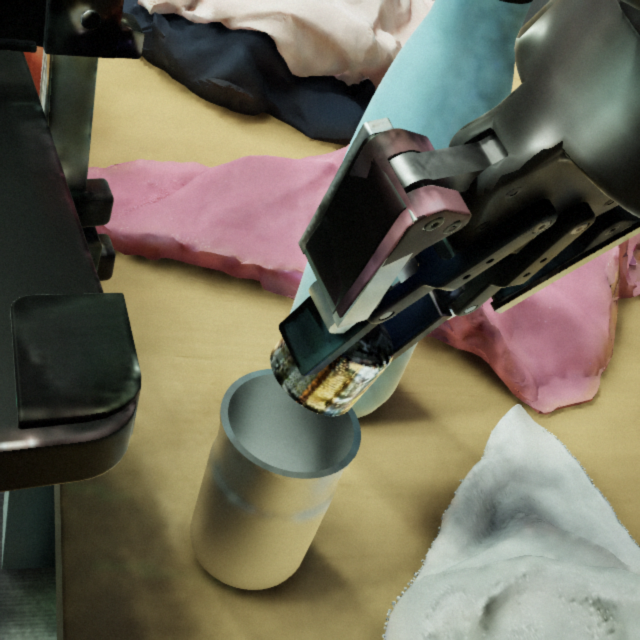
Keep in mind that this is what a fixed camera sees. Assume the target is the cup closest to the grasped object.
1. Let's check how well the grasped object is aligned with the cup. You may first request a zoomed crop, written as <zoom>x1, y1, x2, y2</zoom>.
<zoom>160, 310, 370, 520</zoom>
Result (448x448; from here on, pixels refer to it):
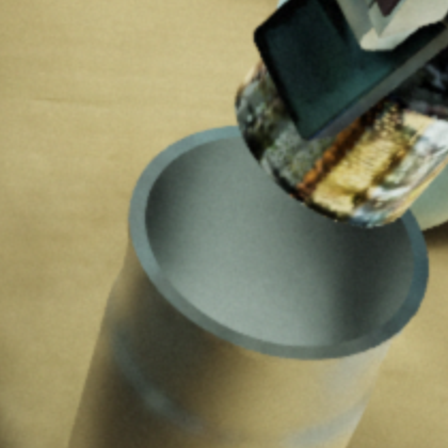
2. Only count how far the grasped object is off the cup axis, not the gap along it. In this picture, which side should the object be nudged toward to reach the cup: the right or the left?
It should be nudged toward the left.
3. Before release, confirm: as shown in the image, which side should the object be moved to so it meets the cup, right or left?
Left
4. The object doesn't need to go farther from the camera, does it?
No, it doesn't.
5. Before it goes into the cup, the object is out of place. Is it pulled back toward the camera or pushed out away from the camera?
Pushed out
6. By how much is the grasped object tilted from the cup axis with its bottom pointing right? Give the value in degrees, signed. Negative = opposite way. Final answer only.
-15
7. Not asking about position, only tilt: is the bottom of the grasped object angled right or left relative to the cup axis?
left
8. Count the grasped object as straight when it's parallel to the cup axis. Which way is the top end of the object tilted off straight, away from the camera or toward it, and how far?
Away from the camera, 6 degrees
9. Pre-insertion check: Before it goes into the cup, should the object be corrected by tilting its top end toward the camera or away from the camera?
Its top end should be tilted 6° toward the camera.
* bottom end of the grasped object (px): [323, 145]
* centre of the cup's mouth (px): [280, 238]
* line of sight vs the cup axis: 45°
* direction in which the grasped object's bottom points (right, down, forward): [-0.52, 0.67, 0.53]
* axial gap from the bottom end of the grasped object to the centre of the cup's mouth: 22.9 mm
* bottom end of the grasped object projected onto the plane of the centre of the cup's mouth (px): [291, 229]
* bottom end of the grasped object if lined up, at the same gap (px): [312, 153]
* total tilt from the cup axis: 16°
